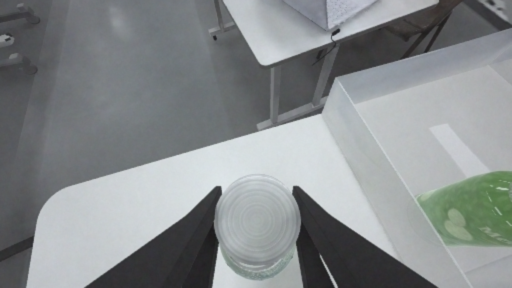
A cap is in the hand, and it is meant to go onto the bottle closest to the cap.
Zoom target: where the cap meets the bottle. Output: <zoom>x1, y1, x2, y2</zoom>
<zoom>180, 128, 340, 288</zoom>
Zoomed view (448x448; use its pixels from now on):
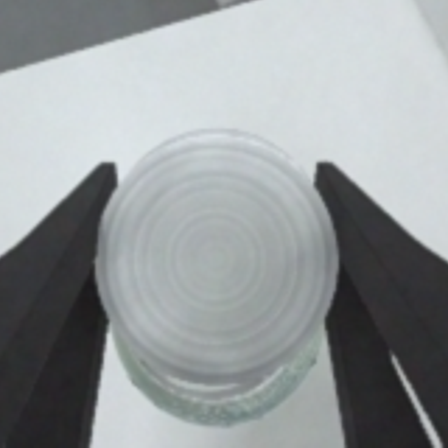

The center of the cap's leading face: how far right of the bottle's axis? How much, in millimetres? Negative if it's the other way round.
2.7

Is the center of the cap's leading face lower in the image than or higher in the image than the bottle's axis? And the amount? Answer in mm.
higher, 7.6 mm

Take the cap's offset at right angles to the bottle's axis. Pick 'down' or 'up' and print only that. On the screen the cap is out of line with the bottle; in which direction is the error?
up

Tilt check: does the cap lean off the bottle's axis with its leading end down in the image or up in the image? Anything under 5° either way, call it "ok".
up

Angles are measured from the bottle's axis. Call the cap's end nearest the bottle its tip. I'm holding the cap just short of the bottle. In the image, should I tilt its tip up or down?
Down

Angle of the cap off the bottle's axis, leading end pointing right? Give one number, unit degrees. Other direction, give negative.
-2
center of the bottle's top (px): [207, 290]
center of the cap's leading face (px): [217, 239]
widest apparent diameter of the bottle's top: 190 px
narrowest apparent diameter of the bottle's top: 174 px
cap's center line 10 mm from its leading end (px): [215, 255]
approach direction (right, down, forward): [0.06, 0.44, 0.90]
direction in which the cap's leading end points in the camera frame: [0.03, 0.08, 1.00]
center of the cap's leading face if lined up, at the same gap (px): [202, 285]
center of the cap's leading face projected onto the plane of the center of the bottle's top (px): [220, 249]
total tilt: 22°
